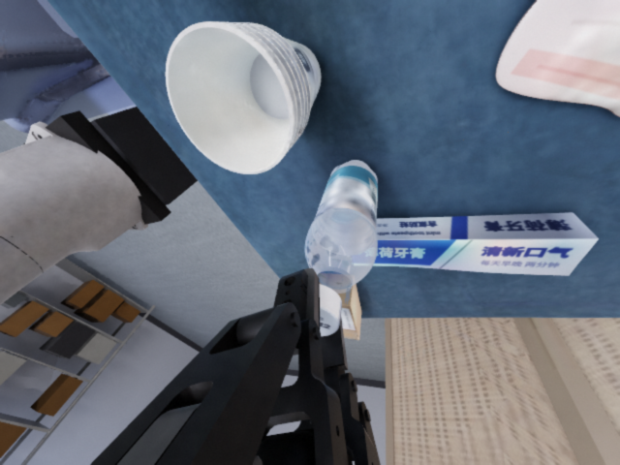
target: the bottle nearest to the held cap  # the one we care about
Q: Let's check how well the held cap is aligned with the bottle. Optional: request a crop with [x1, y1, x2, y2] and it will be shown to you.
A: [260, 250, 370, 360]
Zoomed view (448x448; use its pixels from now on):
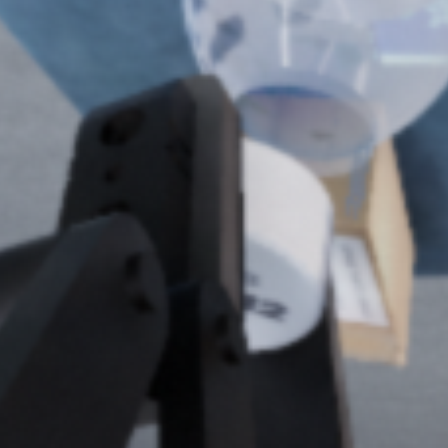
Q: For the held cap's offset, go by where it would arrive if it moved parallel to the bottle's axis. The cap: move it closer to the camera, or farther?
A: Farther
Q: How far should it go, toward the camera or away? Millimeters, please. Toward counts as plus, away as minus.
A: -8 mm
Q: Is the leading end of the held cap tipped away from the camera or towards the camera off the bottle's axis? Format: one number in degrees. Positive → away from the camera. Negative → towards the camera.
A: 7
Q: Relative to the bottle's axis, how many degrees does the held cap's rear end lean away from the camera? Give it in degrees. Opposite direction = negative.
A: -7
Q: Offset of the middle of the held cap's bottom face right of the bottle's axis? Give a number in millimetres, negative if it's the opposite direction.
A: -8
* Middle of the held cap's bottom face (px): x=234, y=199
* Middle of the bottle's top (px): x=286, y=195
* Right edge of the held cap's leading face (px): x=333, y=223
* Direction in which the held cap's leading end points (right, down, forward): [0.21, -0.57, 0.79]
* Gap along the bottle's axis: 7 mm
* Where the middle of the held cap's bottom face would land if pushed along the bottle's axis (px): x=244, y=158
